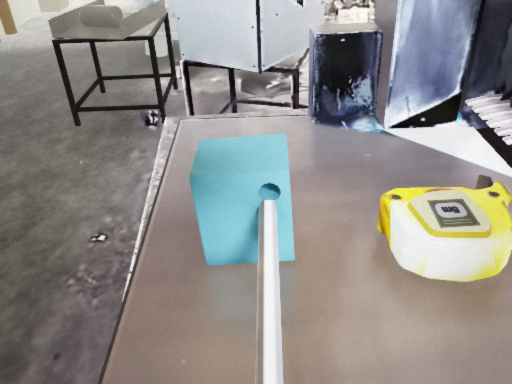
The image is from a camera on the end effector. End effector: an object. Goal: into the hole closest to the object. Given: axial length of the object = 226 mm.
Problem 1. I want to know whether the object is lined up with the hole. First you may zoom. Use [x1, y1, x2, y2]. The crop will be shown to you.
[220, 150, 320, 250]
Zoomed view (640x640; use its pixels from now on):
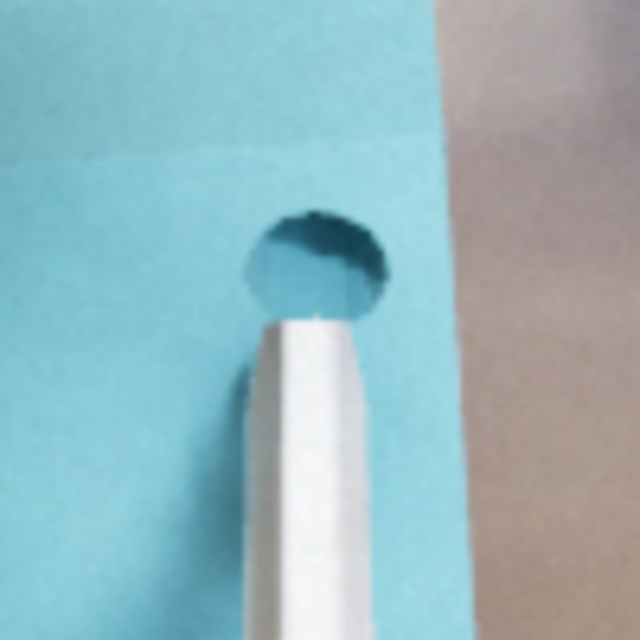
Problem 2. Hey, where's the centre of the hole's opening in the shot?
[314, 271]
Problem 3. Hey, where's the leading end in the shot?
[305, 323]
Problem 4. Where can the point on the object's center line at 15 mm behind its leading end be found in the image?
[303, 444]
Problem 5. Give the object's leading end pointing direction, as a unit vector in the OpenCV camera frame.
[0.03, -0.52, 0.86]
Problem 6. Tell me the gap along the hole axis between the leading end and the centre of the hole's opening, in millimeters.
0.8
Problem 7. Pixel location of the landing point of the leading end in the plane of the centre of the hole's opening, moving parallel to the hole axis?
[305, 317]
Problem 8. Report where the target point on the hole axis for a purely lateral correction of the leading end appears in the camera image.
[314, 278]
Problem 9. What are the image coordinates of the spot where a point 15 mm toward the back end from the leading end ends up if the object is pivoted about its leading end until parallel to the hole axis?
[307, 450]
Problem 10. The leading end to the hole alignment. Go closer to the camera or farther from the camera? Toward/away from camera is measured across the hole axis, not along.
closer
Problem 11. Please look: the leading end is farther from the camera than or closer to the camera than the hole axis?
farther
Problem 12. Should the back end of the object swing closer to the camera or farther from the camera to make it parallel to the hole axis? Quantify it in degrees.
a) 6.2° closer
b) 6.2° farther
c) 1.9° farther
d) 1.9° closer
c
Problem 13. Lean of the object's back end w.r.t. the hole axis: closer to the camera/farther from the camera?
closer
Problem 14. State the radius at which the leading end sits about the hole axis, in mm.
3.9
